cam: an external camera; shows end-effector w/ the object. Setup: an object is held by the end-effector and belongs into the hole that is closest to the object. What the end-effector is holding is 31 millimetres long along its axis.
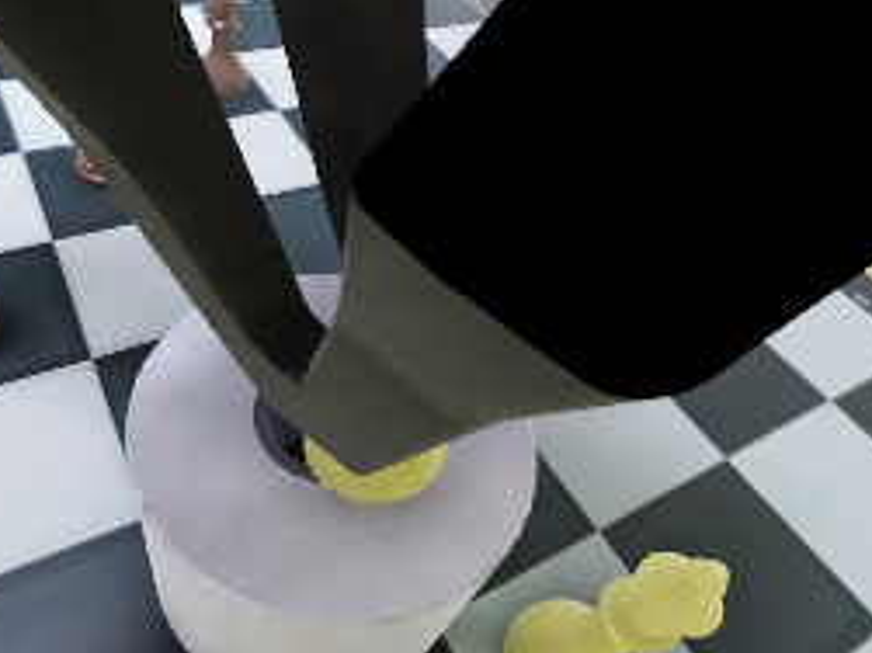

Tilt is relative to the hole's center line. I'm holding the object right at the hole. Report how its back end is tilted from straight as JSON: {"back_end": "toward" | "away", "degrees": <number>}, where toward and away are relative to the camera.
{"back_end": "toward", "degrees": 5}

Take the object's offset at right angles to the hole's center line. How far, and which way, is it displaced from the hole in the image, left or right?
5 mm right

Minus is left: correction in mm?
-5 mm

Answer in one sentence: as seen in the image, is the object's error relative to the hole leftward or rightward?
Its error is rightward.

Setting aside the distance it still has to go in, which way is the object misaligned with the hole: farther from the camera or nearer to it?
Nearer

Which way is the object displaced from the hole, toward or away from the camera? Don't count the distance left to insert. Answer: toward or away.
toward

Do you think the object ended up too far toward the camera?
Yes

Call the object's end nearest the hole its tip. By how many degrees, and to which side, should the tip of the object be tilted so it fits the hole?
5° to the left

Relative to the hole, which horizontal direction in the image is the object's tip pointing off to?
Right
